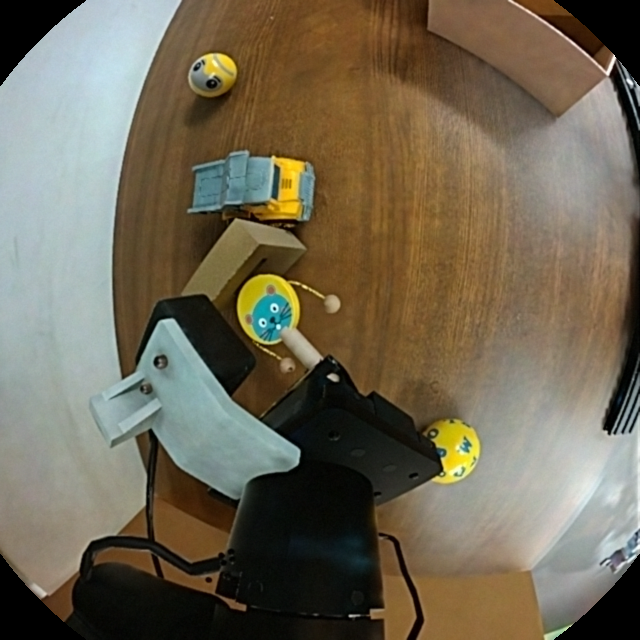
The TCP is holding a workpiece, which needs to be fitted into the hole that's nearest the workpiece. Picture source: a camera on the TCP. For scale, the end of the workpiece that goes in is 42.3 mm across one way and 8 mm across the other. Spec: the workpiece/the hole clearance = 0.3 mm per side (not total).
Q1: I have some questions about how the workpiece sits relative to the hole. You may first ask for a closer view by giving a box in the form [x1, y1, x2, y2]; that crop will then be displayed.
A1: [190, 230, 370, 410]
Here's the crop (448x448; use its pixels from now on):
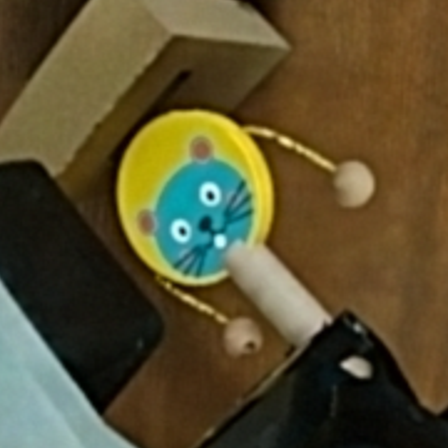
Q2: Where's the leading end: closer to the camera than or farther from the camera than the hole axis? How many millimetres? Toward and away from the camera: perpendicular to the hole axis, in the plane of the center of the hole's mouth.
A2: Unclear from this view: probably between 4.0 mm closer and 7.0 mm farther. I'd look again from closer, or from another side.
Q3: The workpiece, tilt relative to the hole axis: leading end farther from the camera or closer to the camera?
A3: farther
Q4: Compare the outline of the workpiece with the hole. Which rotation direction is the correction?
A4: Clockwise
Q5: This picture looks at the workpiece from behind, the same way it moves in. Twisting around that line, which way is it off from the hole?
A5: Counterclockwise.
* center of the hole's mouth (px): [144, 120]
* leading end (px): [139, 139]
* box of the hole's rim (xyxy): [97, 70, 194, 169]
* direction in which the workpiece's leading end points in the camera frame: [-0.68, -0.71, 0.16]
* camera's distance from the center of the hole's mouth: 21.2 cm
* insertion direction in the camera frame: [-0.67, -0.74, 0.03]
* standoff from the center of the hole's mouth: 3.0 mm
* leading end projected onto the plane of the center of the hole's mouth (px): [133, 132]
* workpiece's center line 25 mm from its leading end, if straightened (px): [190, 199]
